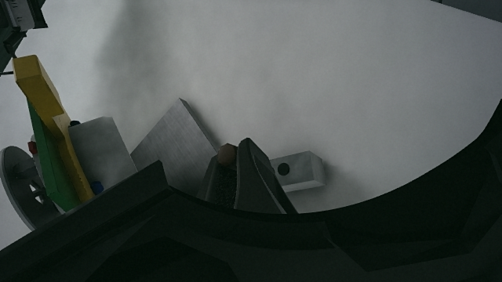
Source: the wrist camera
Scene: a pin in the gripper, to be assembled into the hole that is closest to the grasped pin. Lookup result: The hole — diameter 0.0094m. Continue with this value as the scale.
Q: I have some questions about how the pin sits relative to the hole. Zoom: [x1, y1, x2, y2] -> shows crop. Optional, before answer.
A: [240, 130, 340, 230]
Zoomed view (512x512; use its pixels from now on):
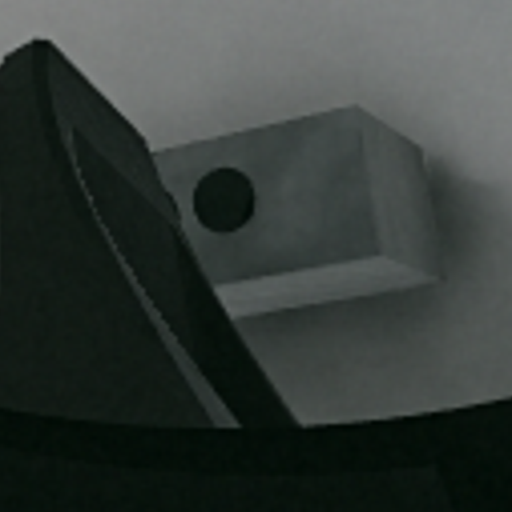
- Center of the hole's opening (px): (223, 200)
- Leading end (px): (174, 217)
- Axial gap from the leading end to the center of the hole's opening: 8 mm
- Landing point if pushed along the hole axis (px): (197, 224)
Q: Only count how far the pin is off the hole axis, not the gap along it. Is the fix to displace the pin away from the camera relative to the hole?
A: No
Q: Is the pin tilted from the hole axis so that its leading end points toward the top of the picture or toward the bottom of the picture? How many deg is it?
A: Unclear from this view: probably between 13.0° up and 40.0° down. I'd look again from closer, or from another side.
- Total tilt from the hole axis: 1.1°
